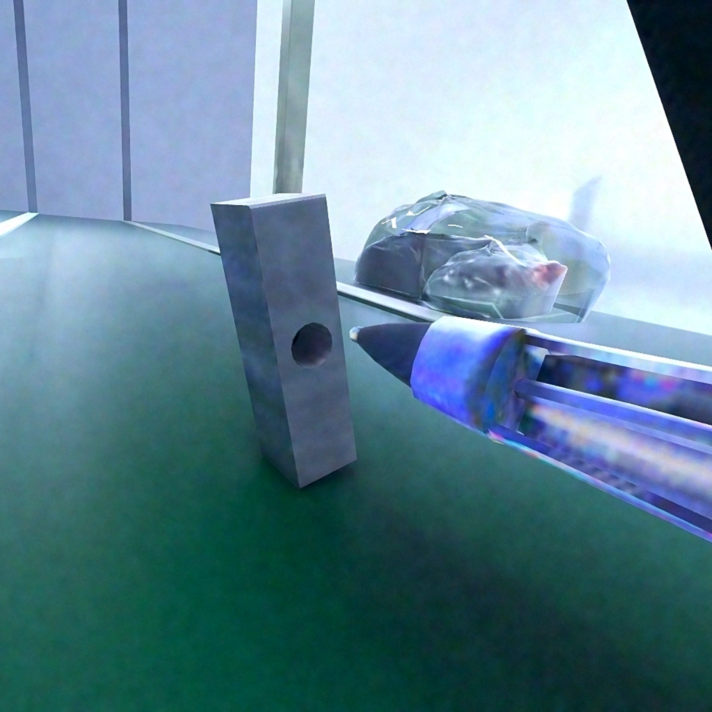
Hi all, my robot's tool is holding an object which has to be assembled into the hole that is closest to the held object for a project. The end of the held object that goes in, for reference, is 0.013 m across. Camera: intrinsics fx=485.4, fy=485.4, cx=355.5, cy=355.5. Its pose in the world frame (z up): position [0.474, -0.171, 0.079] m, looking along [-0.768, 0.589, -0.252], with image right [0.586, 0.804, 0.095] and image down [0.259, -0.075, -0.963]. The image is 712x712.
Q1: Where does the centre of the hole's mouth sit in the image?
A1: (312, 345)
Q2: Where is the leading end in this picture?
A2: (352, 333)
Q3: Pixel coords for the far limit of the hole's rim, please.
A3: (330, 353)
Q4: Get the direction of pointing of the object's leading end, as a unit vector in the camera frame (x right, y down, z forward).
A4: [-0.61, -0.23, 0.76]
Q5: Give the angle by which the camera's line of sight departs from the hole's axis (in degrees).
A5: 35°
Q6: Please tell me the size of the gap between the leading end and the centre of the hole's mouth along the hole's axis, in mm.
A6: 20 mm
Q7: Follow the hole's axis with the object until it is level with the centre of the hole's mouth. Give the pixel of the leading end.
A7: (313, 317)
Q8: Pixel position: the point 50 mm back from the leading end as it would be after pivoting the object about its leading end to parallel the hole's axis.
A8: (507, 392)
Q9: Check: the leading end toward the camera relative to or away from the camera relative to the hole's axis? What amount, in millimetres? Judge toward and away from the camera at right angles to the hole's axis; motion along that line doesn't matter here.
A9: toward, 4 mm
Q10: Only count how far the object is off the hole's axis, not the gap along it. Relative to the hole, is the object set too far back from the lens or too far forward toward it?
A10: Too far forward toward the lens, 4 mm.
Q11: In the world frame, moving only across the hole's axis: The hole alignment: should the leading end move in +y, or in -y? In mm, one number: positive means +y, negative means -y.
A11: 0
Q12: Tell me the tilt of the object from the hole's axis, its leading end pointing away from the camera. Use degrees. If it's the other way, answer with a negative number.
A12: -1
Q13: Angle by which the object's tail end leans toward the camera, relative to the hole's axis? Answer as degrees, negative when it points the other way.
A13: -1
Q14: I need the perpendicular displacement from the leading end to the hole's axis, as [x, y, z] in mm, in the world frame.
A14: [0.0, 0.4, -8.7]
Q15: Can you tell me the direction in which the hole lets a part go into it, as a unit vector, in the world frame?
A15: [-1.00, 0.00, 0.00]
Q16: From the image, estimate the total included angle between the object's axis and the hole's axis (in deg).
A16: 2°
